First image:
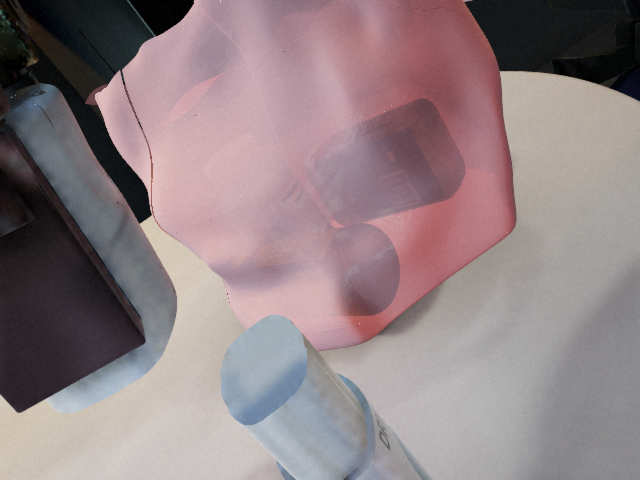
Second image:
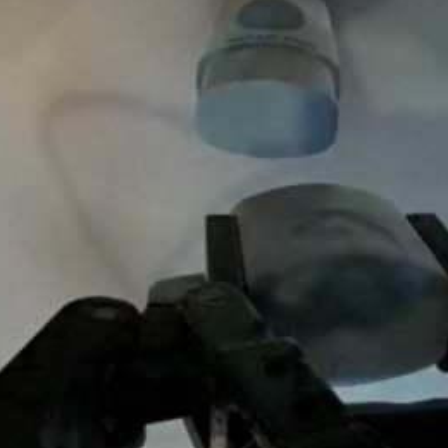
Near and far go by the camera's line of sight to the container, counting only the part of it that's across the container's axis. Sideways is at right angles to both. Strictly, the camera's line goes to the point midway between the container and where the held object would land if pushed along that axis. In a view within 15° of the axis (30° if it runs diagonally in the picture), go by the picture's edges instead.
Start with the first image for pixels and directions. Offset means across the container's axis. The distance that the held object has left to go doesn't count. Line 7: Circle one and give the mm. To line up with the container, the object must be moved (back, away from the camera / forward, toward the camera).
Back, away from the camera, 10 mm
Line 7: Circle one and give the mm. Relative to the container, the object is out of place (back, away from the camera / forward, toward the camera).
Forward, toward the camera, 10 mm
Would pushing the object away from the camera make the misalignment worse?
No
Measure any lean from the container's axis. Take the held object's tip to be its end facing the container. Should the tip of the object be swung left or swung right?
It should be swung right.
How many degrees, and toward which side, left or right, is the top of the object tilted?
10 degrees, right
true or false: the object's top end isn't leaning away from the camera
true
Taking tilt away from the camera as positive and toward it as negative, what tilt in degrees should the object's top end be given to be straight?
+9°
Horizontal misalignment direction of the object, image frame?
left
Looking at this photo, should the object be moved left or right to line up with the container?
It should be moved right.
